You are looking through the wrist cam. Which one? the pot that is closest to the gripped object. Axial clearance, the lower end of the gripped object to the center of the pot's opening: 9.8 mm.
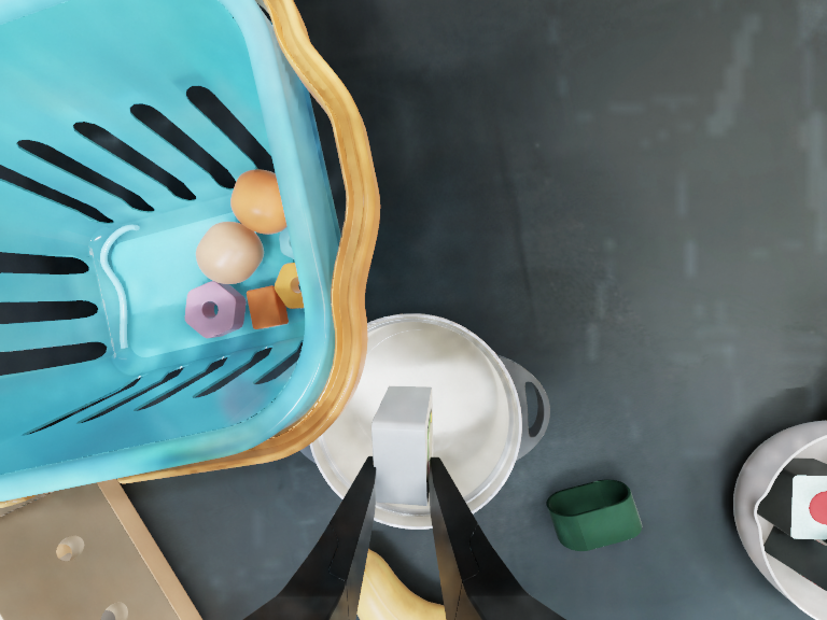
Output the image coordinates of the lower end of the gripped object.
[411, 418]
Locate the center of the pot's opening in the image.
[410, 422]
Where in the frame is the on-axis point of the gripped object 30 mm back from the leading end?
[402, 457]
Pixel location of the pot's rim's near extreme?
[439, 320]
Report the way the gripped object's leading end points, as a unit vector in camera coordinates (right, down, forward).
[0.13, -0.21, 0.97]
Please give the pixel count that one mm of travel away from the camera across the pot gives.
1.9
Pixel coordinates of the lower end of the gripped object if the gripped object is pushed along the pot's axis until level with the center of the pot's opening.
[413, 412]
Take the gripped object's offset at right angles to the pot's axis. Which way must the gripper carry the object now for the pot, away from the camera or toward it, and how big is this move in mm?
Away from the camera, 5 mm.
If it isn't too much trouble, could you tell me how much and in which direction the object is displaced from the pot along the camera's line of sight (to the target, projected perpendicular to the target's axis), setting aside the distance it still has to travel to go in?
5 mm toward the camera
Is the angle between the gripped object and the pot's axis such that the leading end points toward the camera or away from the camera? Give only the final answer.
toward
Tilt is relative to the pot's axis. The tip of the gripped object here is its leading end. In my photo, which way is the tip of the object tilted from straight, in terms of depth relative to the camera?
Toward the camera
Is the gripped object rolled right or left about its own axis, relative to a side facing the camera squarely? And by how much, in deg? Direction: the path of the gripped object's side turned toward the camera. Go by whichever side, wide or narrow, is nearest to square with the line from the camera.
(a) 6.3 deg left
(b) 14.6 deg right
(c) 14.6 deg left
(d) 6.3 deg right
c
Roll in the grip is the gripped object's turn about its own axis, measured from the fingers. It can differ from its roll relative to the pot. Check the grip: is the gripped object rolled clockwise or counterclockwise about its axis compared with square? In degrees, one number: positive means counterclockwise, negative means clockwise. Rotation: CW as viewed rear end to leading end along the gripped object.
4.0
